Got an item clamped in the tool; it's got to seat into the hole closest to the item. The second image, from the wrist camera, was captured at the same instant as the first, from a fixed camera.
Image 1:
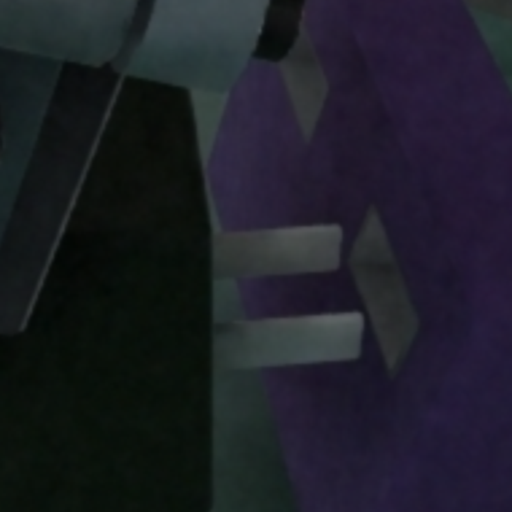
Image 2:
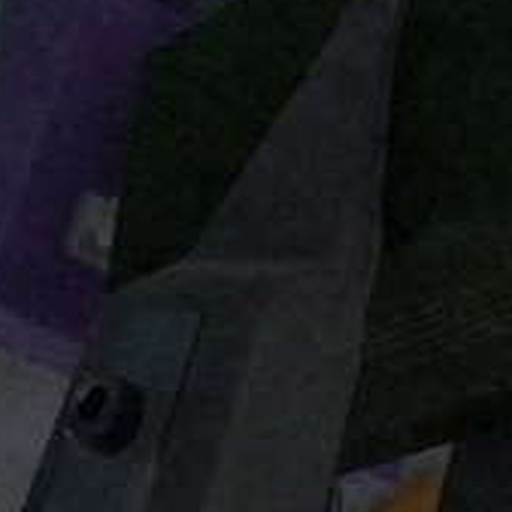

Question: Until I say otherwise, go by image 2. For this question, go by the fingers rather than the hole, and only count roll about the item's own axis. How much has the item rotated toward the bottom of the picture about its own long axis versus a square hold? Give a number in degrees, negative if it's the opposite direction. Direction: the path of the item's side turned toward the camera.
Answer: 1
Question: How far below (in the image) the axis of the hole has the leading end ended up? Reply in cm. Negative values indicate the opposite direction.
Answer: 0.0
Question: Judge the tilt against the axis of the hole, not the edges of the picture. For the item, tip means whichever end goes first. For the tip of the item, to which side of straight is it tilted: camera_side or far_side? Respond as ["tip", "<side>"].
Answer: ["tip", "camera_side"]
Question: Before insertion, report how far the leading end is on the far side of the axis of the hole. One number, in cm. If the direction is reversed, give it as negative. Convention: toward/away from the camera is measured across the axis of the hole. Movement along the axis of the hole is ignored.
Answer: -0.2
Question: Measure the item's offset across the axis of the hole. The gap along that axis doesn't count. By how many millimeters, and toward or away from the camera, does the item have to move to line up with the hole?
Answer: 2 mm away from the camera.
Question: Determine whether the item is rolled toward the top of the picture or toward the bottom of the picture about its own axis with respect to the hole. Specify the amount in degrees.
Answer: 0 degrees
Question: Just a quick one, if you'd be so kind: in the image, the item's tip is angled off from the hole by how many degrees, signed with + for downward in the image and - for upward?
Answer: +9°
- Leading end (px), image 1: x=350, y=289
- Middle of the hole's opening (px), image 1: x=381, y=290
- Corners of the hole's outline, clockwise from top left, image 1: x=373, y=210, x=415, y=319, x=390, y=372, x=351, y=264
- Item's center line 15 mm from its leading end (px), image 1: x=205, y=301
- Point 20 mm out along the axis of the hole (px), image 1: x=199, y=284
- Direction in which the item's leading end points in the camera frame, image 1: [0.99, -0.08, 0.09]
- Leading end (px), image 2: x=137, y=245
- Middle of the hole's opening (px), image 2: x=128, y=245
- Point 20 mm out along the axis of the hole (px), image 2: x=227, y=222
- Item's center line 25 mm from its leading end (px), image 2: x=287, y=175
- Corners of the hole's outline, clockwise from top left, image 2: x=90, y=192, x=180, y=241, x=165, y=298, x=70, y=251
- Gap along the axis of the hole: 0.4 cm
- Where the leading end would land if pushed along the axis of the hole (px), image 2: x=118, y=250
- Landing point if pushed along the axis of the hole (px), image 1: x=388, y=291
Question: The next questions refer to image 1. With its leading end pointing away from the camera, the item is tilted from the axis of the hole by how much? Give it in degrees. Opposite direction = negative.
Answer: -13
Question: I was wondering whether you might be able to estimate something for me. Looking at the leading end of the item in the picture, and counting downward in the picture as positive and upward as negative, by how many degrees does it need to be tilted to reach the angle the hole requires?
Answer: +6°
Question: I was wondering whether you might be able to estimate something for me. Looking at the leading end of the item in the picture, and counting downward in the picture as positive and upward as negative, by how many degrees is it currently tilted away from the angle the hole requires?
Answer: -6°
